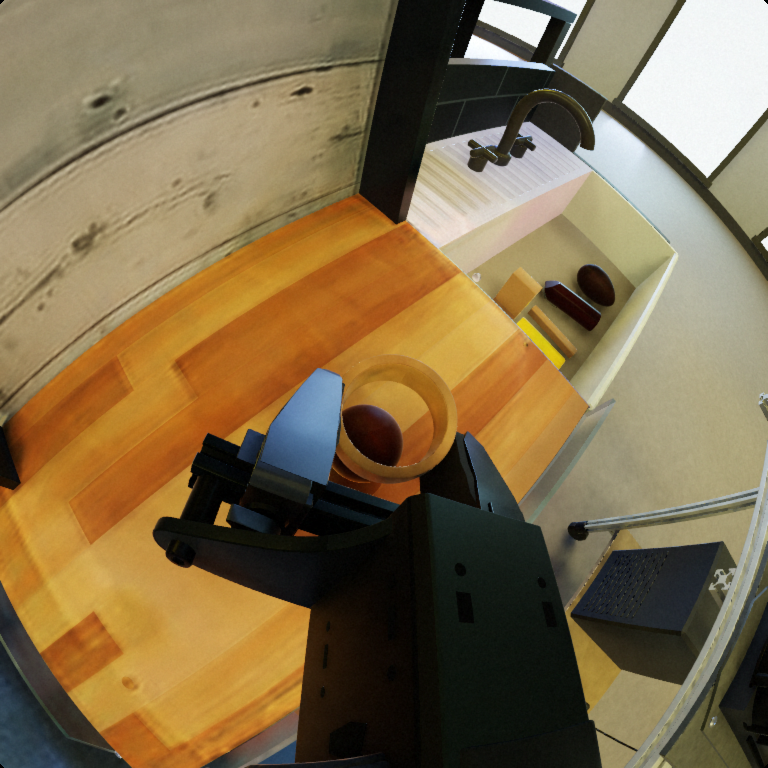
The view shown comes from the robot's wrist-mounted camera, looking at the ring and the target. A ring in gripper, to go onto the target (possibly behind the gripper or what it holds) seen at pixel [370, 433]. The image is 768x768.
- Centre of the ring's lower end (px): (387, 425)
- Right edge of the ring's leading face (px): (443, 428)
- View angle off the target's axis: 17°
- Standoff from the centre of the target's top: 3 mm
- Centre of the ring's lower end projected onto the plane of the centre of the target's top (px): (385, 427)
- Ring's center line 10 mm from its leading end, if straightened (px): (393, 417)
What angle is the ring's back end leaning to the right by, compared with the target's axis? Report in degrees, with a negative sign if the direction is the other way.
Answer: 0
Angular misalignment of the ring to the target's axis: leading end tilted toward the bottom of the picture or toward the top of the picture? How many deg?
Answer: 1° up
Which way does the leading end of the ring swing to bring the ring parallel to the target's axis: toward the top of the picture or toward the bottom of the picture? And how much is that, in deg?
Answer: 1° down
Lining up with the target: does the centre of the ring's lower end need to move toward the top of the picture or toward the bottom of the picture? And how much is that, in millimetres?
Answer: 2 mm down
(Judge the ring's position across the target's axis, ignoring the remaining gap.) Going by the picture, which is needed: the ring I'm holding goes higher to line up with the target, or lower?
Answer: lower
